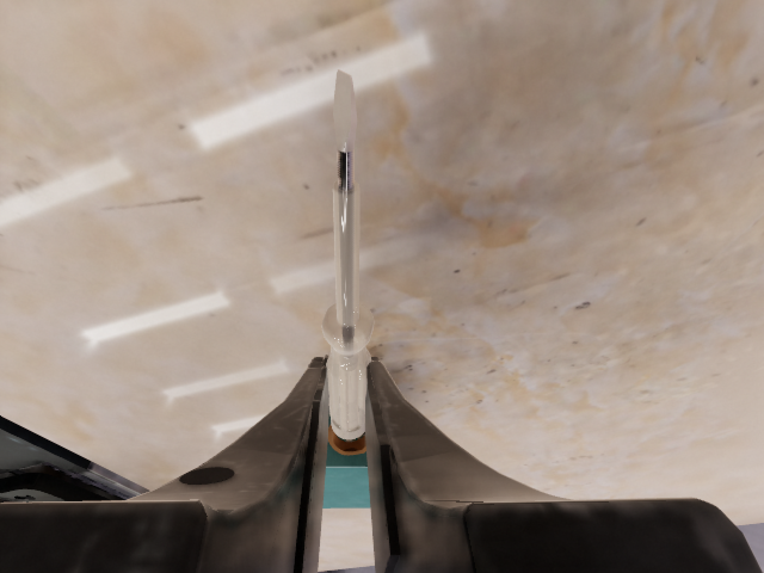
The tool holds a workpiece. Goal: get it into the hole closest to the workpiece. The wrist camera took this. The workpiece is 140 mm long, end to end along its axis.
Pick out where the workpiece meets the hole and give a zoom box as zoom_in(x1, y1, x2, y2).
zoom_in(250, 310, 440, 500)
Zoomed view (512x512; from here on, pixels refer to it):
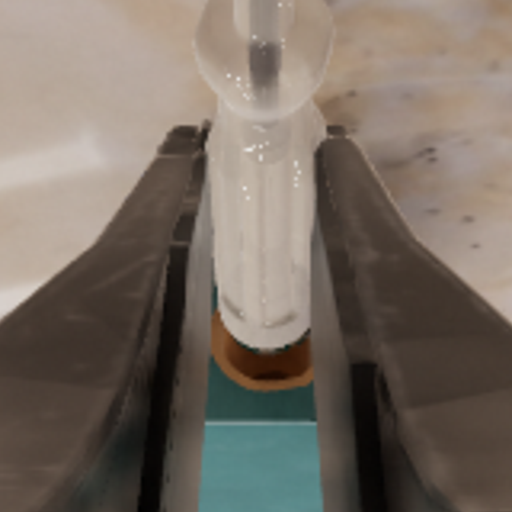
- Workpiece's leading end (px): (268,316)
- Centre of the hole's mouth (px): (271,333)
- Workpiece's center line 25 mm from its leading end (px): (267,242)
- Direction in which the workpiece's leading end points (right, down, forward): [-0.05, 0.64, 0.77]
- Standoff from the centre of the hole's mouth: 10 mm
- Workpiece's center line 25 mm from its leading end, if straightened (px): (265,227)
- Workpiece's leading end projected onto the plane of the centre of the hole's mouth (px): (269,346)
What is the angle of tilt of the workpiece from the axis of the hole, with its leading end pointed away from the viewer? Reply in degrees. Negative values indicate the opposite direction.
5.0
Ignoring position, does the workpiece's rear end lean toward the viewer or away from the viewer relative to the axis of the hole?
Toward
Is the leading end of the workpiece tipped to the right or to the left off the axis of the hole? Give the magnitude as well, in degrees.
0.4 degrees left
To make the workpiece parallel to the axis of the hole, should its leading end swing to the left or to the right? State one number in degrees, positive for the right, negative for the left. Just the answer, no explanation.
0.4
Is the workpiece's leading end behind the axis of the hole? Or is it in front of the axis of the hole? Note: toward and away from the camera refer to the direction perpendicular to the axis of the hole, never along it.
In front
